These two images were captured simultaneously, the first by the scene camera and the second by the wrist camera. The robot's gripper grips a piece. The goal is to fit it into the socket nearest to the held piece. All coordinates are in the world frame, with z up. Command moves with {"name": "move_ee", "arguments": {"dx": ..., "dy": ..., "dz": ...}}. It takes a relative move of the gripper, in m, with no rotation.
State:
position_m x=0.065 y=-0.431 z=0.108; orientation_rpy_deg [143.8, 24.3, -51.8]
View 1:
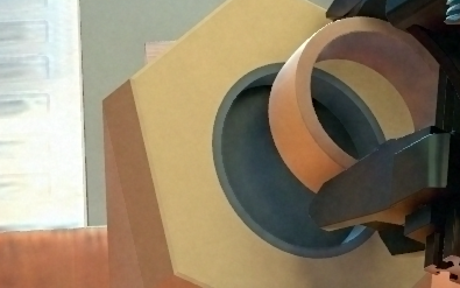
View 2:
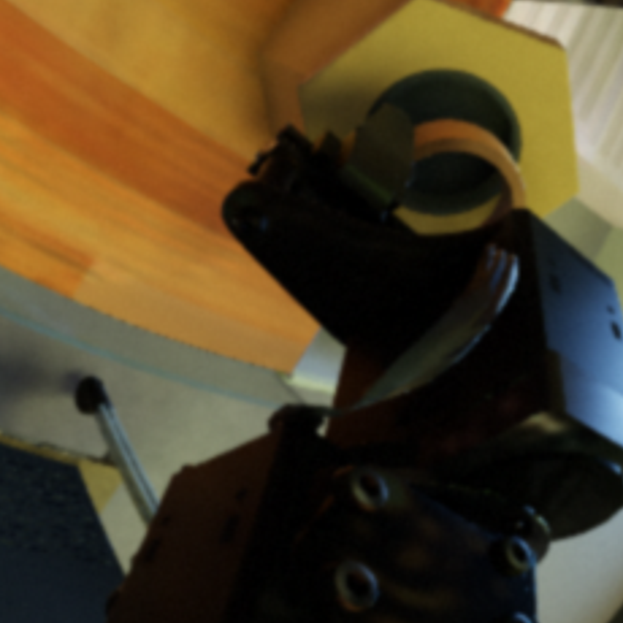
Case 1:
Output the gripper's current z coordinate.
0.108
